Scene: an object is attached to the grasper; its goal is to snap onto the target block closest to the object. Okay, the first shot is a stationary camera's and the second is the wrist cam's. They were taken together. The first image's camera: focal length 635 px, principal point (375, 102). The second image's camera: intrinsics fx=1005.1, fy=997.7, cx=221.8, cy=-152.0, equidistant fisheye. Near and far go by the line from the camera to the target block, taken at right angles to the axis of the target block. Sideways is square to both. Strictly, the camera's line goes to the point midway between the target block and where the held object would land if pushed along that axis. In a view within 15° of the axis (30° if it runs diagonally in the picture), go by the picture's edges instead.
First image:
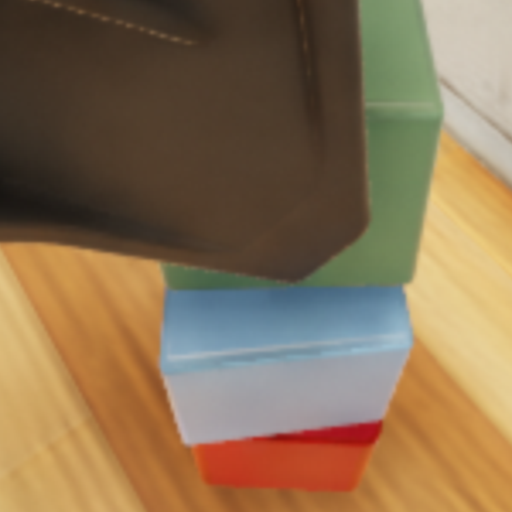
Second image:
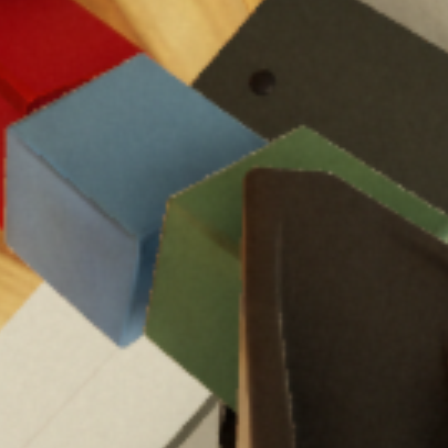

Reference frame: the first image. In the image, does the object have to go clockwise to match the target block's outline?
No.
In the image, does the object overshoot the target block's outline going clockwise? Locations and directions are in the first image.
Yes.
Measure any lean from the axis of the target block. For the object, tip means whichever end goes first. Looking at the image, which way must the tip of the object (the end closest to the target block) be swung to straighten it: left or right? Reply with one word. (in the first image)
left
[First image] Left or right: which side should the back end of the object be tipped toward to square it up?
Right
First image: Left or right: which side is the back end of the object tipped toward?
Left
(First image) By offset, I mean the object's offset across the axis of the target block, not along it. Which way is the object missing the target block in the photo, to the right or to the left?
It's missing it to the right.
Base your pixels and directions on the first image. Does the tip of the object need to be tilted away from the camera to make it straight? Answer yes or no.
yes
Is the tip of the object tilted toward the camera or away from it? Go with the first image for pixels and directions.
toward
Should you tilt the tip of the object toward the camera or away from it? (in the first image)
away
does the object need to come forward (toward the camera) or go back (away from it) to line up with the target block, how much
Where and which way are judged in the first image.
forward, 6 mm
